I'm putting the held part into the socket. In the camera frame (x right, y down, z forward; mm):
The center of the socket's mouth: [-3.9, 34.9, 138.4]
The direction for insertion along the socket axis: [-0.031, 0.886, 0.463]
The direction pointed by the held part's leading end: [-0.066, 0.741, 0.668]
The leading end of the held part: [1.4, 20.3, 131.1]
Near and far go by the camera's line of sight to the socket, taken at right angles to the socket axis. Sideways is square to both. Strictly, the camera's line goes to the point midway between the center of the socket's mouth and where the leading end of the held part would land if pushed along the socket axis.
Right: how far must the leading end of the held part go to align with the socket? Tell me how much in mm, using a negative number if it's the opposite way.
-4.7
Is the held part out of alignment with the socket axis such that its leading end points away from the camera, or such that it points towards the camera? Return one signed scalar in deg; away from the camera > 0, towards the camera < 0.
14.4
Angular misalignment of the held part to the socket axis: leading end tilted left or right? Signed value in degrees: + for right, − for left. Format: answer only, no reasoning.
-2.2
